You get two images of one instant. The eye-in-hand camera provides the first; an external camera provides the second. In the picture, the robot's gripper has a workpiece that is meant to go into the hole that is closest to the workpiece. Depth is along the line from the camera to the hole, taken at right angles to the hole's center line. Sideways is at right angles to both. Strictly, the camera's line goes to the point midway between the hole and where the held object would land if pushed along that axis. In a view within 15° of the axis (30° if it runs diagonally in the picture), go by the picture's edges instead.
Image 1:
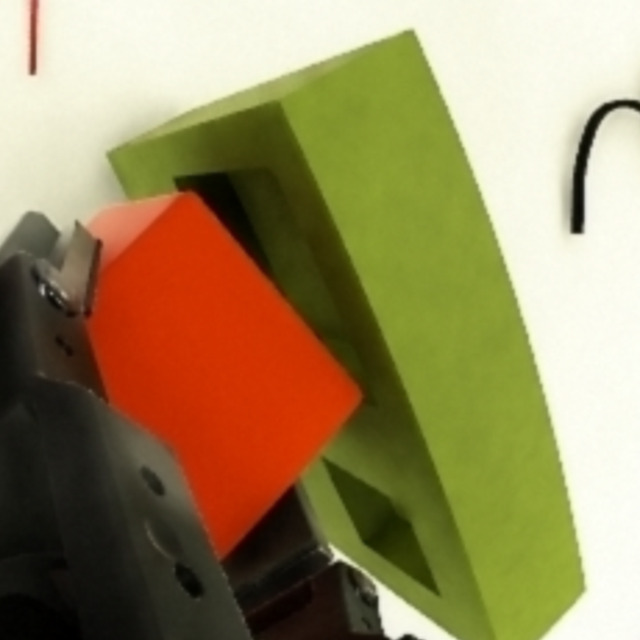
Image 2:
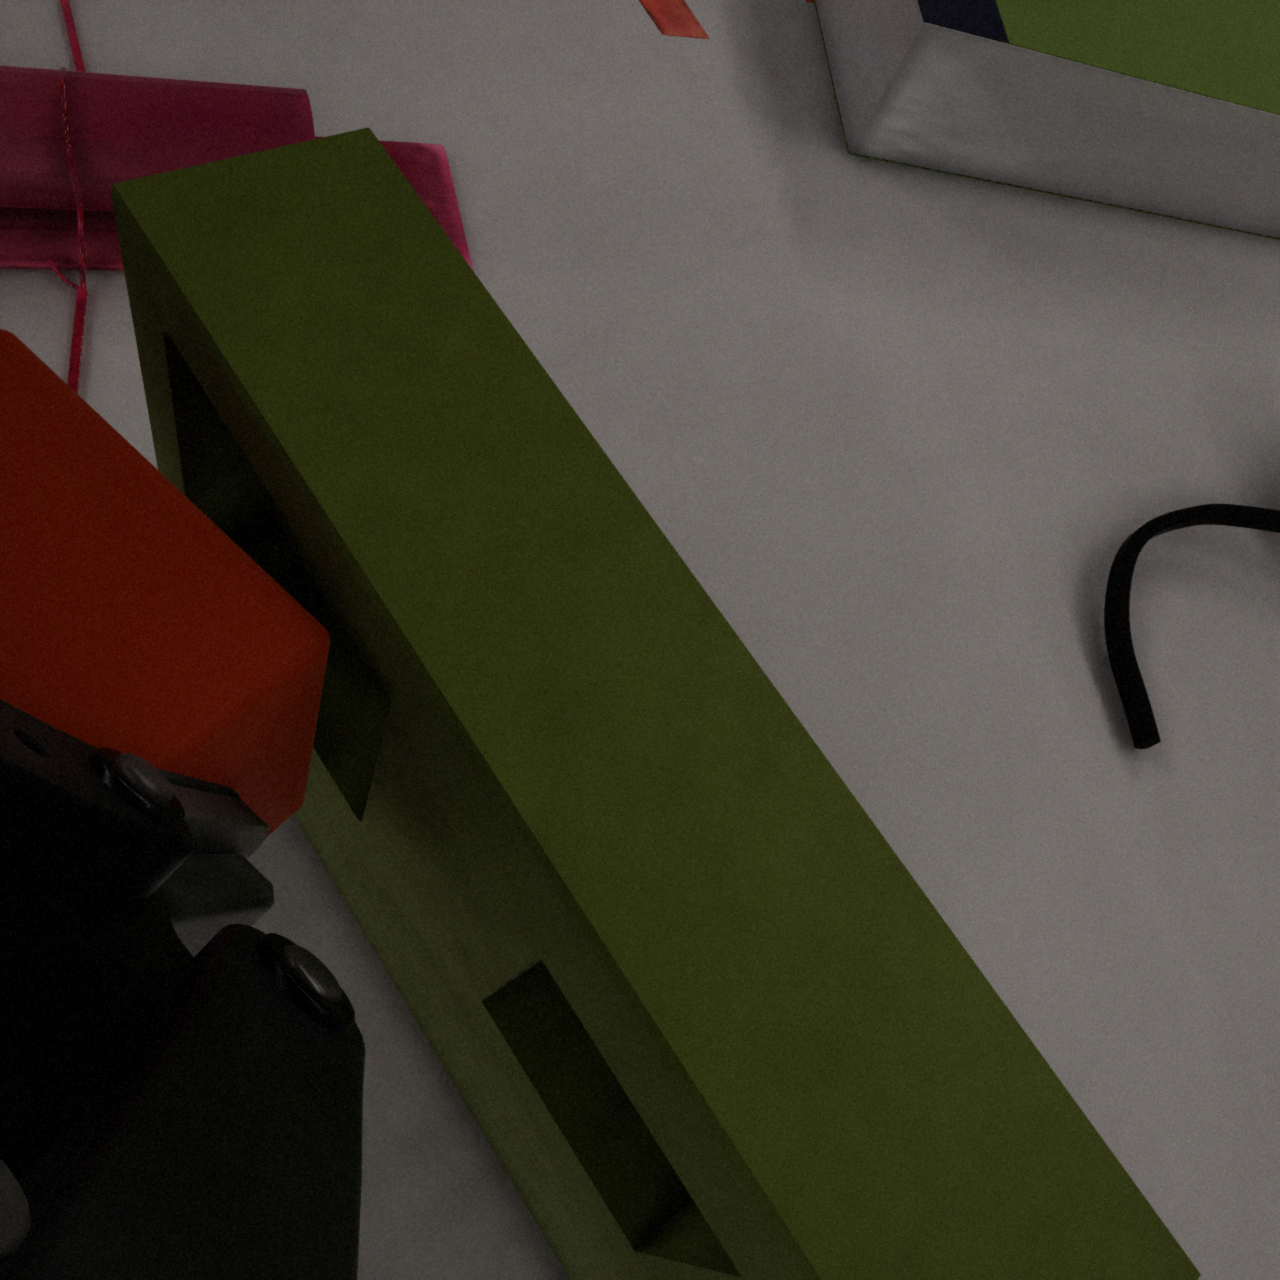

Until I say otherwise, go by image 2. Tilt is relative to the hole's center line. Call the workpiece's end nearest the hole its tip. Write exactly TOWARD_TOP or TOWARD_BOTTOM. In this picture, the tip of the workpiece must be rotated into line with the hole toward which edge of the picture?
TOWARD_BOTTOM

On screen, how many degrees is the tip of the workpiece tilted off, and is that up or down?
11°, up

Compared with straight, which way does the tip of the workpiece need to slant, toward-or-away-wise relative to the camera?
Toward the camera

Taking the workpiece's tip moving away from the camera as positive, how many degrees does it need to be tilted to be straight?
-9°

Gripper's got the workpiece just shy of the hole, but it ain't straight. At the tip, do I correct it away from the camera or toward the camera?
Toward

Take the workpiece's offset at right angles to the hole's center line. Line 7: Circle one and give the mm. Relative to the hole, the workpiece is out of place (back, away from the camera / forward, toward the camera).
Forward, toward the camera, 1.9 mm

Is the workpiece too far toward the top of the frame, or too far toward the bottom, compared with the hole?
Too far toward the top

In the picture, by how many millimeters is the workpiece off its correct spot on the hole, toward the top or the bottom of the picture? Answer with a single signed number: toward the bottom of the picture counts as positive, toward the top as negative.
-5.9 mm
